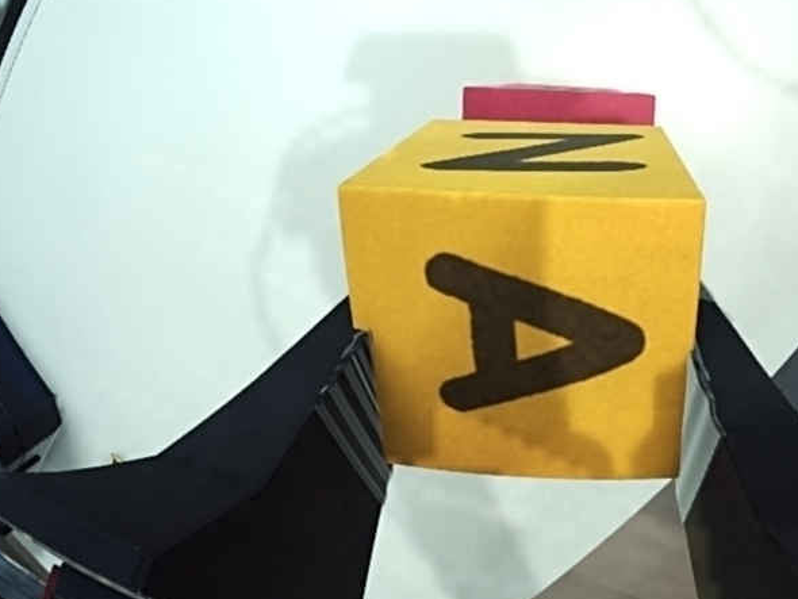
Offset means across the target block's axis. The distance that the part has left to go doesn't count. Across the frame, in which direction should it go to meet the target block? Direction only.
right
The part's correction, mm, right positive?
1.4 mm
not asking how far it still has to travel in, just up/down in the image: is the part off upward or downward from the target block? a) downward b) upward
a
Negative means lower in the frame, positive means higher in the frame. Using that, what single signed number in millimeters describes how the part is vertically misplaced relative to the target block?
-5.5 mm
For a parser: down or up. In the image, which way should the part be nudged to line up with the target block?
up
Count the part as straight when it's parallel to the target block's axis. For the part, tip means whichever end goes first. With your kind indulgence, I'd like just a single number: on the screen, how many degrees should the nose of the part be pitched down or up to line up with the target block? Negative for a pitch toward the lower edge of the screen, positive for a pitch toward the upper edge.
-7°
